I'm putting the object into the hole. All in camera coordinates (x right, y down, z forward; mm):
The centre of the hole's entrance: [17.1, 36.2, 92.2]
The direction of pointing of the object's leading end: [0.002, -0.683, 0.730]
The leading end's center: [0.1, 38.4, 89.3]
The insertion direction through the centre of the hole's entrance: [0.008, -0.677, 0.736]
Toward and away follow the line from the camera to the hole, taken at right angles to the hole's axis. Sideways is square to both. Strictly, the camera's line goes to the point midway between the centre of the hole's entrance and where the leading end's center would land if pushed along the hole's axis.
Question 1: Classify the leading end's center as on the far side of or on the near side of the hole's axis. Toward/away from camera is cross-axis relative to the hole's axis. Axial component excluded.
near side

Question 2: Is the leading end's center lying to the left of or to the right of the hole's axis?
left

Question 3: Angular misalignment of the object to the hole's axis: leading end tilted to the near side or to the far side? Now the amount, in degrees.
near side, 0.5°
